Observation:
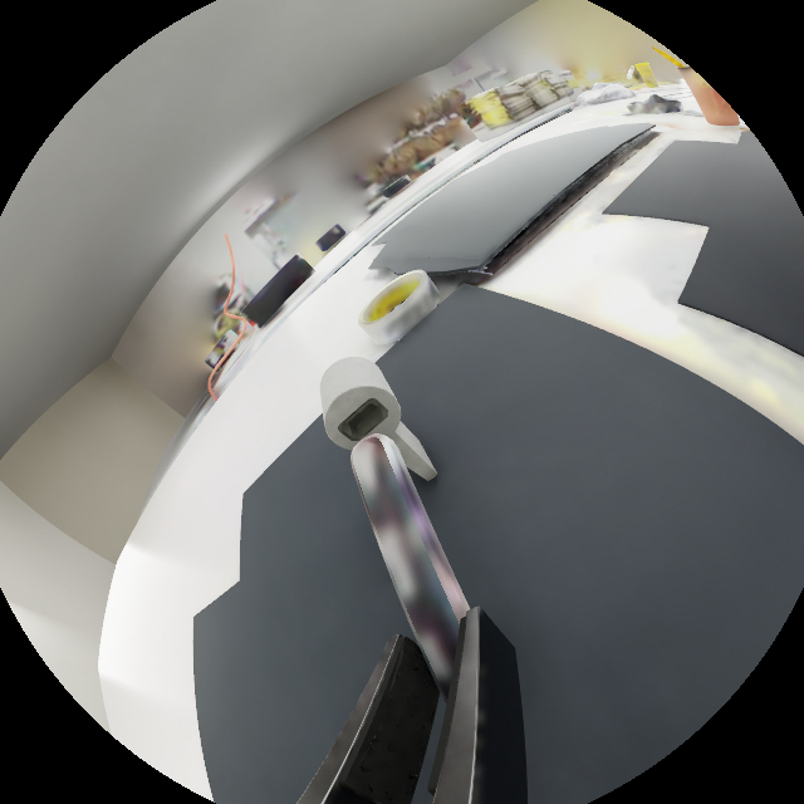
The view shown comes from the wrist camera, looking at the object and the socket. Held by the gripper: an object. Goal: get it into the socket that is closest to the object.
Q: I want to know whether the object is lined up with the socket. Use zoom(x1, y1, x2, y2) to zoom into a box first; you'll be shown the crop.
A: zoom(260, 330, 530, 600)
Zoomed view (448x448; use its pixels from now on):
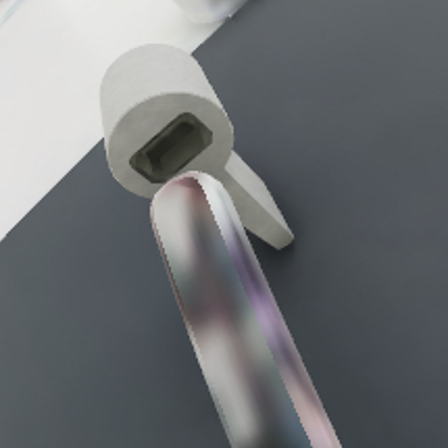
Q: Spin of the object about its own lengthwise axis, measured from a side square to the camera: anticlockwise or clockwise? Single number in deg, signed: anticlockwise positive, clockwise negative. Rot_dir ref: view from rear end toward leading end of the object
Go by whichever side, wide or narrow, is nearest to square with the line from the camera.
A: 26
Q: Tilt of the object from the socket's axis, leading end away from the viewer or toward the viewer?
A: Toward
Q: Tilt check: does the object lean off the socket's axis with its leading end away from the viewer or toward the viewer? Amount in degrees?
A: 18 degrees toward
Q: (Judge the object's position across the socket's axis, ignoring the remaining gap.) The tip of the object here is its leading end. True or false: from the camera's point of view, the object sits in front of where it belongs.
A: True
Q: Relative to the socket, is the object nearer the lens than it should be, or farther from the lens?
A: Nearer
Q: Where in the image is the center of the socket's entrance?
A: x=171, y=150
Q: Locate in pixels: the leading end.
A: x=180, y=183
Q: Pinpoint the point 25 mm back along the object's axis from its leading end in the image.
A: x=215, y=276
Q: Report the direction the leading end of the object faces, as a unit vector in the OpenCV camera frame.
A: [-0.35, -0.72, 0.59]
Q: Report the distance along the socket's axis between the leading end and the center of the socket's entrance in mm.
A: 24.3 mm
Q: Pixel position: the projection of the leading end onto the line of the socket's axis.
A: x=190, y=204
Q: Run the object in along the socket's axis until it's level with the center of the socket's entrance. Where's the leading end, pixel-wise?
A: x=162, y=130
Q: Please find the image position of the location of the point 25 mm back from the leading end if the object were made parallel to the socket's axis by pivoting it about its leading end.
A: x=206, y=258
